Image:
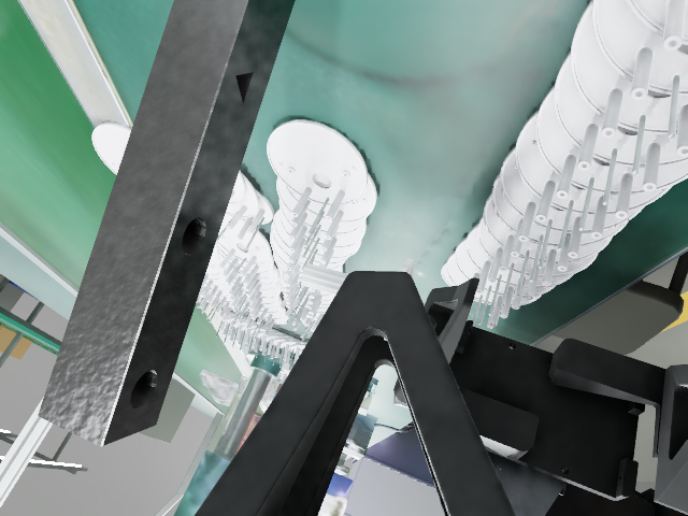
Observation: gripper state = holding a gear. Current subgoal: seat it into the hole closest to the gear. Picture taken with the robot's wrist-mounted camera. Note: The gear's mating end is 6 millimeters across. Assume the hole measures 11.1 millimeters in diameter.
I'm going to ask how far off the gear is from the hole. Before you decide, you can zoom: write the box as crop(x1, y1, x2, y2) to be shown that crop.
crop(130, 60, 430, 360)
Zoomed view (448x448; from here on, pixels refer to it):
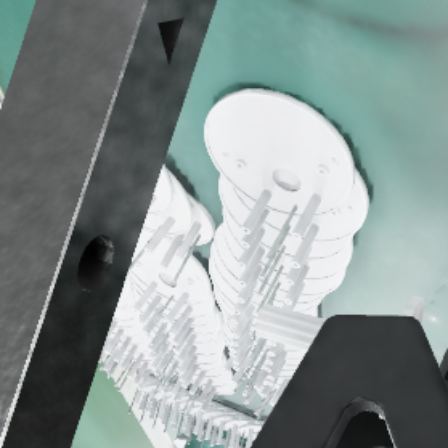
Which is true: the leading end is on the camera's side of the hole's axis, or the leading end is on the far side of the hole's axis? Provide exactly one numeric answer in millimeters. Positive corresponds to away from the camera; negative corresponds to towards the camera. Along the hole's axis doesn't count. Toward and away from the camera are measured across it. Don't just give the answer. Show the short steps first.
Leading end at (261,319), hole at (95,263)
Gap along the axis ≈ 35.7 mm
Pushed straight in, it lands at (87,260)
Its miss has a component of 9.2 px towards the camera
Scale that way ≈ 2.86 px/mm
Offset = 9.2 / 2.86 = 3.2 mm
So: -3.2
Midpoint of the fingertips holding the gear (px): (378,344)
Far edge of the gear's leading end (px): (266,321)
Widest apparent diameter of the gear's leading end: 34 px
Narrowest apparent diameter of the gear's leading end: 11 px
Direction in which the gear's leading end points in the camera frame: [-0.94, -0.24, 0.25]
